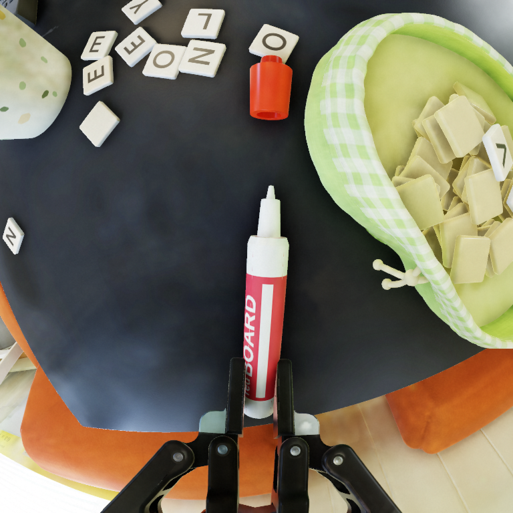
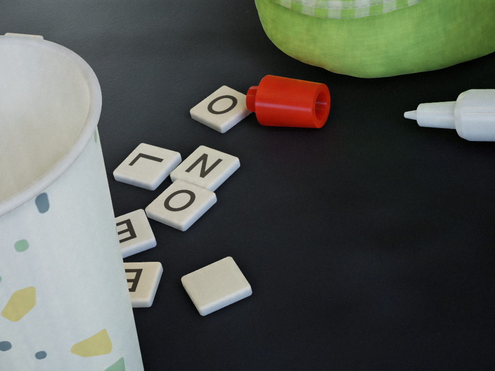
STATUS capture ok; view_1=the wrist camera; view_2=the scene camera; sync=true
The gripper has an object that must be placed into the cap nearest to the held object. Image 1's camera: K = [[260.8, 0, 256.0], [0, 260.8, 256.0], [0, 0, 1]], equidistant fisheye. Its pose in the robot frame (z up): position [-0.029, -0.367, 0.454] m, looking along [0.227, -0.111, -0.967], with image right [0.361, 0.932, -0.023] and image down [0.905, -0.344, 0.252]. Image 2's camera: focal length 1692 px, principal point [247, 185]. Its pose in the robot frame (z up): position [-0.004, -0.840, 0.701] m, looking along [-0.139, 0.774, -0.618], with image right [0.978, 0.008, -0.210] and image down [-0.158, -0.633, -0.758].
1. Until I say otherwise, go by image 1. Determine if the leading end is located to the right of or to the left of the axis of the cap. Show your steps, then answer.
Leading end at [271, 185], cap at [269, 115]
Gap along the axis ≈ 30.8 mm
Pushed straight in, it lands at [274, 117]
Its miss has a component of 5.6 px to the right
Scale that way ≈ 2.34 px/mm
Offset = 5.6 / 2.34 = 2.4 mm
Answer: Right
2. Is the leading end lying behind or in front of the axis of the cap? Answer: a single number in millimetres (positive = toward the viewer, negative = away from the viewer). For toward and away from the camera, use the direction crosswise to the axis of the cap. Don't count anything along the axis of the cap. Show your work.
Image 1: leading end at [271, 185], cap at [269, 115]
Image 2: leading end at [404, 114], cap at [321, 105]
Let g be the gap along the axis, d the offset away from image 1's camera, and s the offset to the right in image 1
s ≈ 2.4 mm
In image 1 it looks 30.2 mm out along the axis: 0.96 g + 0.28 d = 30.2
In image 2 it looks 0.2 mm across the axis (down is positive): 0.75 d - 0.66 s = 0.2
Solving: g = 30.8 mm, d = 2.4 mm
Answer: -2.4
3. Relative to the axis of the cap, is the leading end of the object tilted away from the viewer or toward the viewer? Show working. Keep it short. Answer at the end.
Leading end at [271, 185]
50 mm back along its center line: [265, 298]
If it were straight, that would be at [264, 294]
The difference has a component of 5.0 px toward the viewer
At about 0.86 px/mm, that's 5.0 / 0.86 = 5.8 mm
Its back end leans asin(5.8 / 50) = 7° that way, so its leading end points away from the viewer
Answer: Away
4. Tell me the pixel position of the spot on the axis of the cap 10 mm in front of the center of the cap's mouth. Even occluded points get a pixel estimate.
[268, 137]
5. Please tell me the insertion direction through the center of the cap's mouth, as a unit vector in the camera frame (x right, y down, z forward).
[0.05, -0.97, -0.25]
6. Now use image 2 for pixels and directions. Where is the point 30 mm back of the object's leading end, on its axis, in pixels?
[484, 115]
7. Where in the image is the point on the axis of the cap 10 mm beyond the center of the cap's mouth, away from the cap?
[346, 108]
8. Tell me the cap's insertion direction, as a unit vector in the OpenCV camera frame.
[-0.89, -0.11, 0.44]
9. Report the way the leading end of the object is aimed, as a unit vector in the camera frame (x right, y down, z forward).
[-0.86, -0.02, 0.51]
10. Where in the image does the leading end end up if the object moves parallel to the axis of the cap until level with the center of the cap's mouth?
[325, 106]
